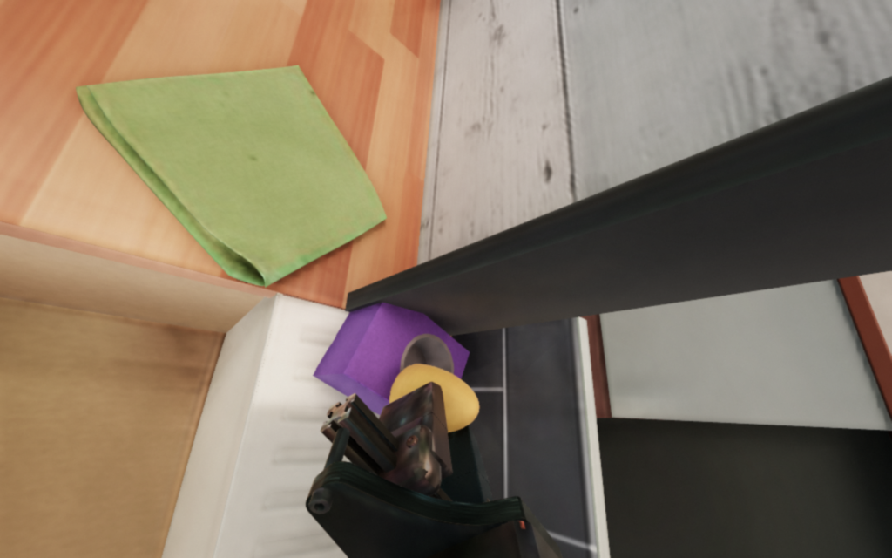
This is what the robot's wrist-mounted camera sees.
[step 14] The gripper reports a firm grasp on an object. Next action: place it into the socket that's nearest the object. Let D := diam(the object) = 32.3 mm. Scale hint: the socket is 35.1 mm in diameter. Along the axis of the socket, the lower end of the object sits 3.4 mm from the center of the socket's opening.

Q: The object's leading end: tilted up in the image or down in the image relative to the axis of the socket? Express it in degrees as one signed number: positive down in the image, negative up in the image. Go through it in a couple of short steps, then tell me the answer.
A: Leading end at x=415, y=396
30 mm back along its center line: x=455, y=404
If it were straight, that would be at x=457, y=397
The difference has a component of 7.2 px down in the image
At about 2.36 px/mm, that's 7.2 / 2.36 = 3.1 mm
Its rear end leans asin(3.1 / 30) = 6° that way, so its leading end points up in the image
Final answer: -6

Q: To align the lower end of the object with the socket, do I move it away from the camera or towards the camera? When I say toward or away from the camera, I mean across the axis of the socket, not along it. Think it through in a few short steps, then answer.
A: Leading end at x=415, y=396, socket at x=428, y=369
Gap along the axis ≈ 3.4 mm
Pushed straight in, it lands at x=411, y=396
Its miss has a component of 16.9 px towards the camera
Scale that way ≈ 1.43 px/mm
Offset = 16.9 / 1.43 = 11.8 mm
Final answer: Away

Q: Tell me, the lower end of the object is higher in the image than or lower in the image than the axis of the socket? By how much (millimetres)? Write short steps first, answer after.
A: Leading end at x=415, y=396, socket at x=428, y=369
Gap along the axis ≈ 3.4 mm
Pushed straight in, it lands at x=411, y=396
Its miss has a component of 26.3 px down in the image
Scale that way ≈ 1.94 px/mm
Offset = 26.3 / 1.94 = 13.6 mm
Final answer: 13.6 mm lower

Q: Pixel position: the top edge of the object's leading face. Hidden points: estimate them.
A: x=418, y=363

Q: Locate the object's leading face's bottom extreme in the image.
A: x=413, y=430

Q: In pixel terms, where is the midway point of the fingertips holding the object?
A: x=430, y=411

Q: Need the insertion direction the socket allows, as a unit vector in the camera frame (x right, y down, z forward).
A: [-0.69, 0.22, 0.69]

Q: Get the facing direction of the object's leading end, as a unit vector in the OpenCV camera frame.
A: [-0.66, 0.13, 0.74]

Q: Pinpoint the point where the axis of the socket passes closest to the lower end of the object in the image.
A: x=432, y=369
